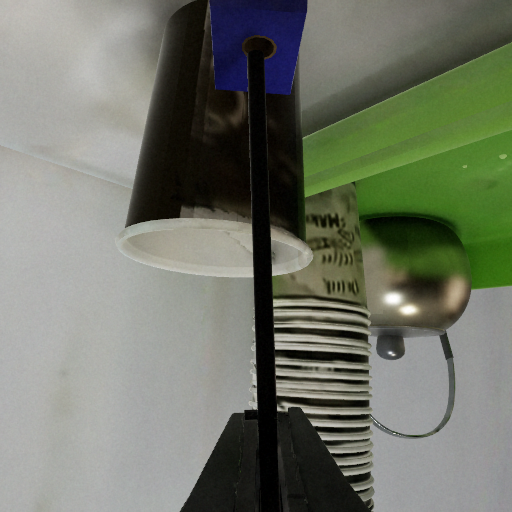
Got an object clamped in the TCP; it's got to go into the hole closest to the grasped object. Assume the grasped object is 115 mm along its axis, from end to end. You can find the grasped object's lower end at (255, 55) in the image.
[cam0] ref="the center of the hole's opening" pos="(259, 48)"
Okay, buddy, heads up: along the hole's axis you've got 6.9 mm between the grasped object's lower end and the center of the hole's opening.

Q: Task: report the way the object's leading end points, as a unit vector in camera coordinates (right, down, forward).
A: [-0.03, -0.99, 0.15]
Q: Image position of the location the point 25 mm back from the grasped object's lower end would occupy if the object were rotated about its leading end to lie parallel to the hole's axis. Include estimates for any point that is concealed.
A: (249, 148)
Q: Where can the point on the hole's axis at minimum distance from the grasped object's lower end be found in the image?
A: (257, 71)
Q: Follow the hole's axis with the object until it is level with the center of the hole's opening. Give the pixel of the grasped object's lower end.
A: (256, 31)
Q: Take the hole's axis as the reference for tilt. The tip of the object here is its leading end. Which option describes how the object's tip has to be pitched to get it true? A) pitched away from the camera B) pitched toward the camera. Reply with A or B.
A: A
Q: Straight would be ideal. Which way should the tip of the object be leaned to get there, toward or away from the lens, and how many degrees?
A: Away from the lens, 6°
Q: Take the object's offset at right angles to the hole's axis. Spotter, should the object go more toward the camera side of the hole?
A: No
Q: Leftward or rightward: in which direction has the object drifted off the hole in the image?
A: Leftward
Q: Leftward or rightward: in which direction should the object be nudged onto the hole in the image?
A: Rightward
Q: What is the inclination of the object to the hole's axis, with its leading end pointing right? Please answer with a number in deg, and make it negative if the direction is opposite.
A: -5
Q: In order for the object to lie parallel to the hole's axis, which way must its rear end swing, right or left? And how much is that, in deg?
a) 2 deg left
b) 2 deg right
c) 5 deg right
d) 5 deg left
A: d
